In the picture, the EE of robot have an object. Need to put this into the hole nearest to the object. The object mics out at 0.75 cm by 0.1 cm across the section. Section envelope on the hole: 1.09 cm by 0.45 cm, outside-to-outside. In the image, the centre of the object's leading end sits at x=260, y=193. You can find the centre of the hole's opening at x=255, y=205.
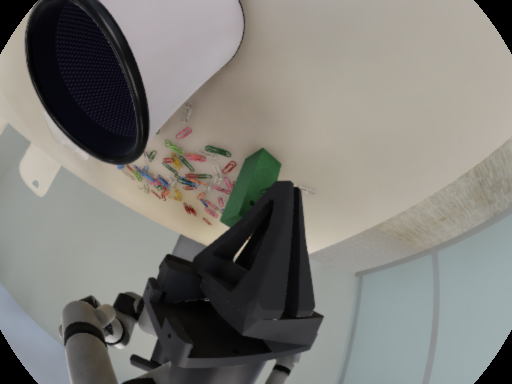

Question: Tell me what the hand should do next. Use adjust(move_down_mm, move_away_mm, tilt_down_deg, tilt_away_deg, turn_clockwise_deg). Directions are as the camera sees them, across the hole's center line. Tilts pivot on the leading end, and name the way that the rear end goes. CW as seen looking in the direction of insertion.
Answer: adjust(6.9, 0.4, -4, -2, 7)
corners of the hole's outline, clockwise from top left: x=250, y=199, x=261, y=206, x=259, y=211, x=249, y=204
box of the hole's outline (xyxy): [249, 199, 261, 211]
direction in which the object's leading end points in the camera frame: [-0.70, 0.22, 0.68]
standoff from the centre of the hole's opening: 11 mm
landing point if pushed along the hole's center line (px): x=251, y=197
